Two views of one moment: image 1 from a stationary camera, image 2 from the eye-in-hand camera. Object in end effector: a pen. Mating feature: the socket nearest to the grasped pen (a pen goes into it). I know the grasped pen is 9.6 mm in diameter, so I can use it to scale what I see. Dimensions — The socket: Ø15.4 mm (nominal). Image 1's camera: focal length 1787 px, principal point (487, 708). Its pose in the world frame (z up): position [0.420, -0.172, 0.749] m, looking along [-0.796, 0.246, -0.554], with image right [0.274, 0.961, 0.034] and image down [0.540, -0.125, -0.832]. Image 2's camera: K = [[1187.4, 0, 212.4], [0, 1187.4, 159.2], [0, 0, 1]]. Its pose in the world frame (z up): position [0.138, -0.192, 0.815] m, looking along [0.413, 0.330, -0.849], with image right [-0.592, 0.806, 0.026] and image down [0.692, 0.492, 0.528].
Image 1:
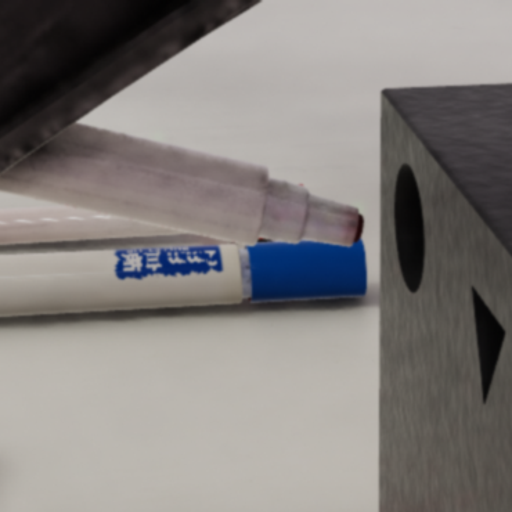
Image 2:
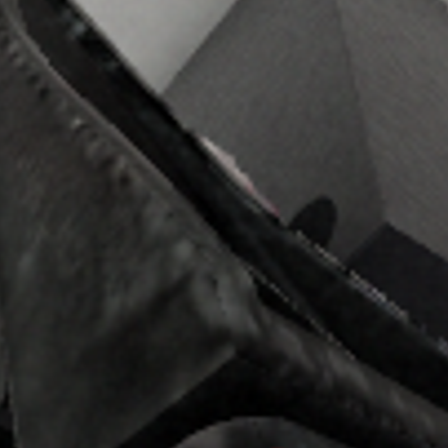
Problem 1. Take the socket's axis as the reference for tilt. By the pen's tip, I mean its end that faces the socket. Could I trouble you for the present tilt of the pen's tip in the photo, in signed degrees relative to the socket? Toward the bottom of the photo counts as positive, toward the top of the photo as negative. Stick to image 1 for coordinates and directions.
+15°
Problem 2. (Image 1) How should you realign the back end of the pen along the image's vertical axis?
Tilt it down
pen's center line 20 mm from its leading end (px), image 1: (199, 193)
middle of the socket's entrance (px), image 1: (408, 228)
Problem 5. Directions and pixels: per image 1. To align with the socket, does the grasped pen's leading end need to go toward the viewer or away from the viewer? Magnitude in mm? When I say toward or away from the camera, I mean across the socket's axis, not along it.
0.5 mm toward
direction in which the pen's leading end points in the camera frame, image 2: [0.69, 0.44, 0.57]
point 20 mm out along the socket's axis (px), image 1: (247, 238)
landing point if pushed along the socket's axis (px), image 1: (407, 226)
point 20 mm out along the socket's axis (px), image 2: (189, 176)
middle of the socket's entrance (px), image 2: (301, 243)
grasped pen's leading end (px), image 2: (272, 222)
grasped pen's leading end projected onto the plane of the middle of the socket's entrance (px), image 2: (304, 241)
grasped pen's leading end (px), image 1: (362, 229)
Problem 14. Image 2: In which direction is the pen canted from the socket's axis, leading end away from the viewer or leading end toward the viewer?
away
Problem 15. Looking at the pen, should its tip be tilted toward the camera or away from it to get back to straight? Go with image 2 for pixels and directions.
toward
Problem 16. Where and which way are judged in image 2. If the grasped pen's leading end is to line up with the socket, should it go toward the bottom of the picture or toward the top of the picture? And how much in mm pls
0.4 mm down
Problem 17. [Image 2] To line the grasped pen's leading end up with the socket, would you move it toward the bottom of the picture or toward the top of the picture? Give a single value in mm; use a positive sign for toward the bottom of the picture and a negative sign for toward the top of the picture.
0.4
